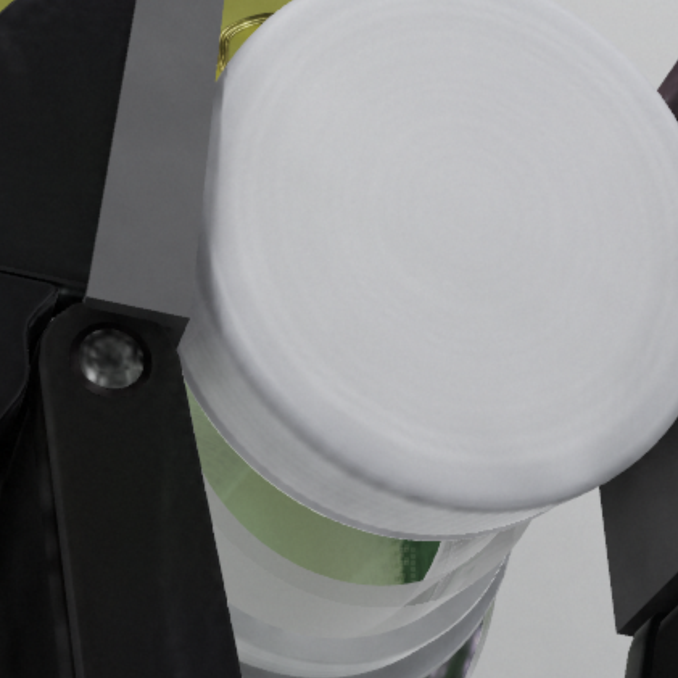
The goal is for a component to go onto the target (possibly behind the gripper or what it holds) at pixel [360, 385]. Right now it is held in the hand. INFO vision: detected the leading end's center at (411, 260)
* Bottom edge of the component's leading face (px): (414, 541)
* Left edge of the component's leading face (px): (153, 229)
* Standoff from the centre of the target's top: 19 mm
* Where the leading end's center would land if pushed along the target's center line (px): (331, 354)
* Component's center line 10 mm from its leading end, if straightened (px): (462, 200)
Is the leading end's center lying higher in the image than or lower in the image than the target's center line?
Higher
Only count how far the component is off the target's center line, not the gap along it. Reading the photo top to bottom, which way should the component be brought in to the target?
Toward the bottom
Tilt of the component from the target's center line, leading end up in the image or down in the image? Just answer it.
Up
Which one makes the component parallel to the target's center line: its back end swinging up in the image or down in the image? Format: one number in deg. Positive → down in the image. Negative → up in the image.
-9
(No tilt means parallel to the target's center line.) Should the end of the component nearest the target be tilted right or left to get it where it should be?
left
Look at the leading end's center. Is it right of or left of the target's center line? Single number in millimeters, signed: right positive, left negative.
-2
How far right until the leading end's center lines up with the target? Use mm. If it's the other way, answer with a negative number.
+2
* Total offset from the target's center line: 3 mm
